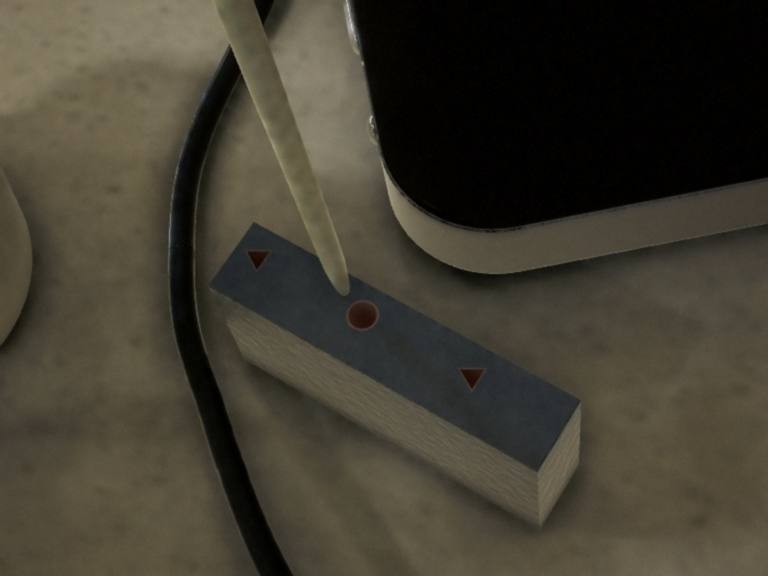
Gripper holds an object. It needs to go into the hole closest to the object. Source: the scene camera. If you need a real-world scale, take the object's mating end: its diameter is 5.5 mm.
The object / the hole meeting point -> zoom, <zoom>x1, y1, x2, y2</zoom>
<zoom>280, 220, 410, 350</zoom>
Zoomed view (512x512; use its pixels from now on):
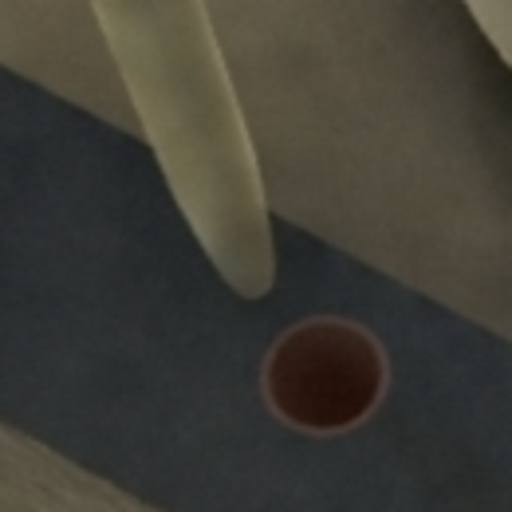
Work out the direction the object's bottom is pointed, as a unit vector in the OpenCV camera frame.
[0.13, 0.41, 0.90]
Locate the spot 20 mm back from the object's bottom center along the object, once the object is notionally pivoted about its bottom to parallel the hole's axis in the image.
[211, 143]
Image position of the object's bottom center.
[254, 283]
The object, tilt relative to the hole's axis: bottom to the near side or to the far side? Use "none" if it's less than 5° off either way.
none
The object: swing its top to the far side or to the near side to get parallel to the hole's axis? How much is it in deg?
1.0° to the near side
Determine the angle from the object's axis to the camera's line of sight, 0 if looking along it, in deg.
25.8
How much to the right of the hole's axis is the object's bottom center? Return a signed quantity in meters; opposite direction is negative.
-0.0025
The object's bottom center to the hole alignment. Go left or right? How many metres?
0.0025 m right
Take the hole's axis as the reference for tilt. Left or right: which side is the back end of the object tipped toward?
Left
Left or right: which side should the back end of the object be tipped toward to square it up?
Right
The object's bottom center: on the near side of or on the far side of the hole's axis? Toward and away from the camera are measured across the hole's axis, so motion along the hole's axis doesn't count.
Far side
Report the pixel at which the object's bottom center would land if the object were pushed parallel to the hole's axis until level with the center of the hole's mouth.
[260, 303]
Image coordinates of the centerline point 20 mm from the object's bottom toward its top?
[201, 141]
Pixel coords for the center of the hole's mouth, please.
[324, 375]
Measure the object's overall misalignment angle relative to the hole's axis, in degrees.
1.8
